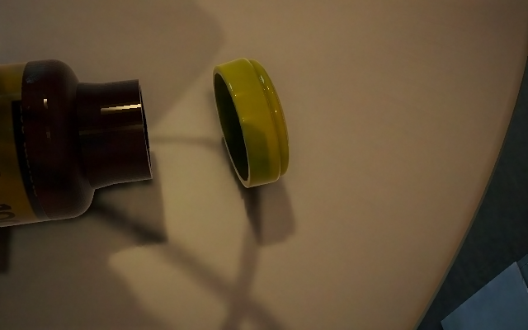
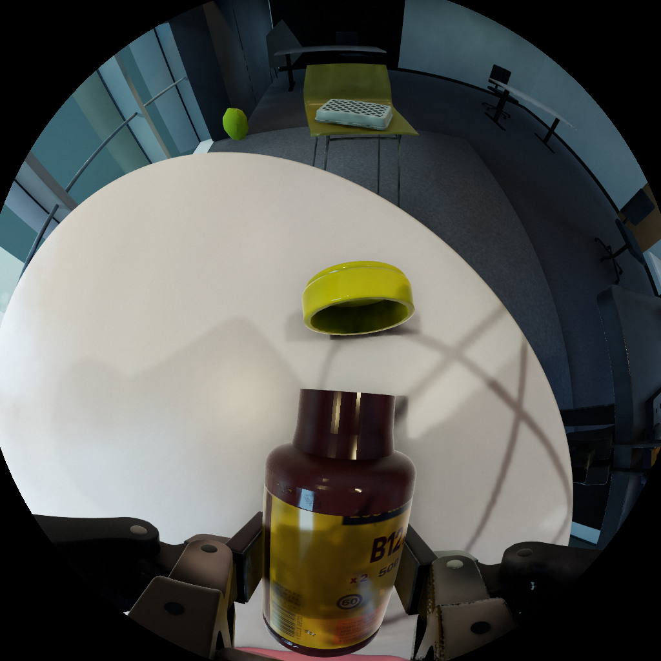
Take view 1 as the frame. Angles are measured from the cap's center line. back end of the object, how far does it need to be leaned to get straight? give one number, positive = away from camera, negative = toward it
-4°
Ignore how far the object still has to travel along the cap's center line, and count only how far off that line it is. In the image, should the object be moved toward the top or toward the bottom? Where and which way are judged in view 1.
Bottom
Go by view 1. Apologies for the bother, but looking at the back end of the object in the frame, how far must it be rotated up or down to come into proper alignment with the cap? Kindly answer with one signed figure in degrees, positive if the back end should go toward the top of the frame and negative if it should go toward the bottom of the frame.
-8°
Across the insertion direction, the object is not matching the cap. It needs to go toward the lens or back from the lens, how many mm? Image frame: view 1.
Toward the lens, 2.2 mm.
